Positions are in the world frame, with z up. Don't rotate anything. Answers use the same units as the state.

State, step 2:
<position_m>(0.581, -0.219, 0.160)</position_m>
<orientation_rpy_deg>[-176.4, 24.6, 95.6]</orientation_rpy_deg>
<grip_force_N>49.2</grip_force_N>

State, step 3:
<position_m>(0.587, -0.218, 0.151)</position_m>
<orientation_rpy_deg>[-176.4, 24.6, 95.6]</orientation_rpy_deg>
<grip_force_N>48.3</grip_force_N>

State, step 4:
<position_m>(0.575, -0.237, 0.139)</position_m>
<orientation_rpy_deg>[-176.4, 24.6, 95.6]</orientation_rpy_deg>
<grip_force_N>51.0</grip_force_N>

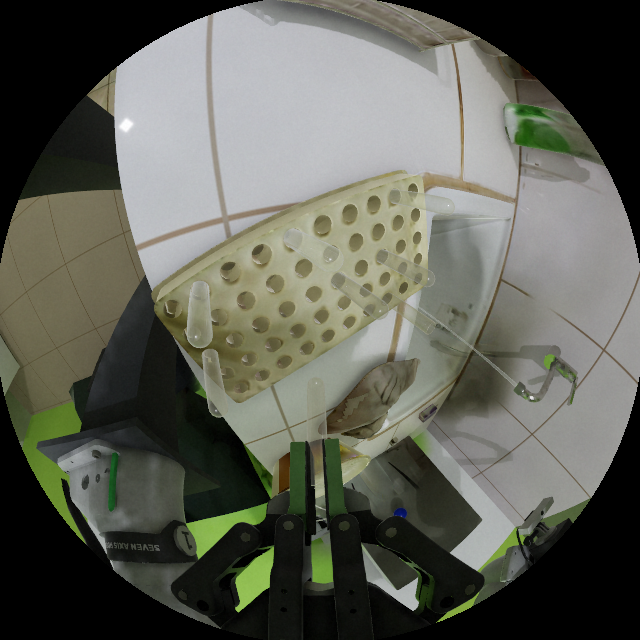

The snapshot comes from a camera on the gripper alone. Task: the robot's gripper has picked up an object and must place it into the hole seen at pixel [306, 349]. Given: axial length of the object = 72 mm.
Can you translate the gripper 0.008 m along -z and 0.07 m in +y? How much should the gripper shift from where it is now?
(0.000, 0.070, -0.008)
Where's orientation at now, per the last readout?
[-176.4, 24.6, 95.6]
